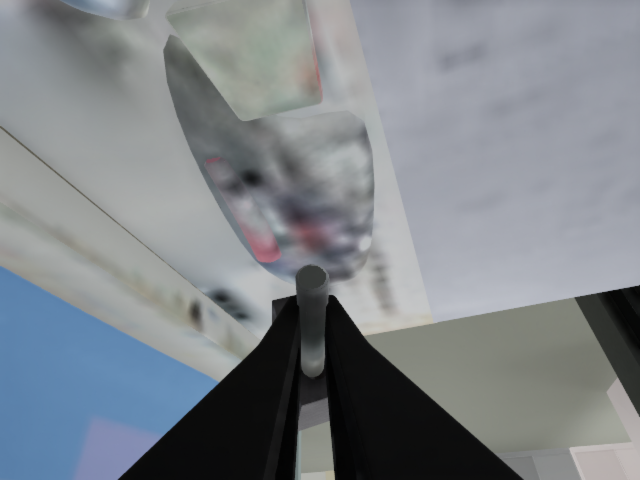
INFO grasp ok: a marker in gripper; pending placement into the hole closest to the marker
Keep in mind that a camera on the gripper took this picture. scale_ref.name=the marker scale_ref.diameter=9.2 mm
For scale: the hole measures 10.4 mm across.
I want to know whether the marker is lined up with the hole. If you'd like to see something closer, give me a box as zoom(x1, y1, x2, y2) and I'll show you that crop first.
zoom(260, 300, 360, 400)
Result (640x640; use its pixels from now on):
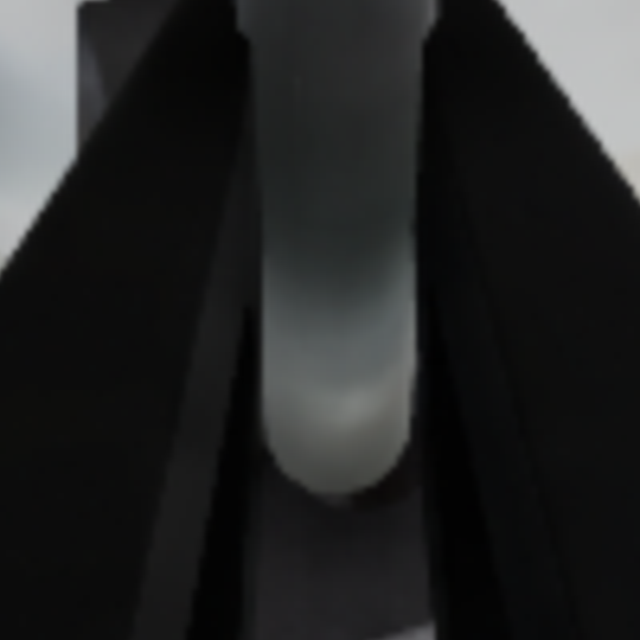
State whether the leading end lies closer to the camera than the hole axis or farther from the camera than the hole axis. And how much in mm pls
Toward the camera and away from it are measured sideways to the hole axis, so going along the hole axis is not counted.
closer, 0.5 mm
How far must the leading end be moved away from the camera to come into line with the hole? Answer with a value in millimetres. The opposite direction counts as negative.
0.5
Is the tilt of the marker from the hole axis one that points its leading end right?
yes
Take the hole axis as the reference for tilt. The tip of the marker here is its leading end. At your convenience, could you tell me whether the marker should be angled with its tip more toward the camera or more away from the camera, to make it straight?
Toward
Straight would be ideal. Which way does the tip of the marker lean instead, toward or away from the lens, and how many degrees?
Away from the lens, 2°
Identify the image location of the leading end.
[336, 426]
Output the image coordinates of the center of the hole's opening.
[360, 428]
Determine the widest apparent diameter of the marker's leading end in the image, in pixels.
145 px
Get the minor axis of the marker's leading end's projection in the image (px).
141 px
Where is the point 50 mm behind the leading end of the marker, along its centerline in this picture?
[335, 33]
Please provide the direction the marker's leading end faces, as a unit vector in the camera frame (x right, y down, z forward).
[-0.01, 0.64, 0.77]
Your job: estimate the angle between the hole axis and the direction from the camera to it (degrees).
21 deg
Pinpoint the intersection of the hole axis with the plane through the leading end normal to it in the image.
[361, 424]
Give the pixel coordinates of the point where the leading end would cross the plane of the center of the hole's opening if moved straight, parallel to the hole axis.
[336, 429]
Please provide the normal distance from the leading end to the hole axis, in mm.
1.6 mm
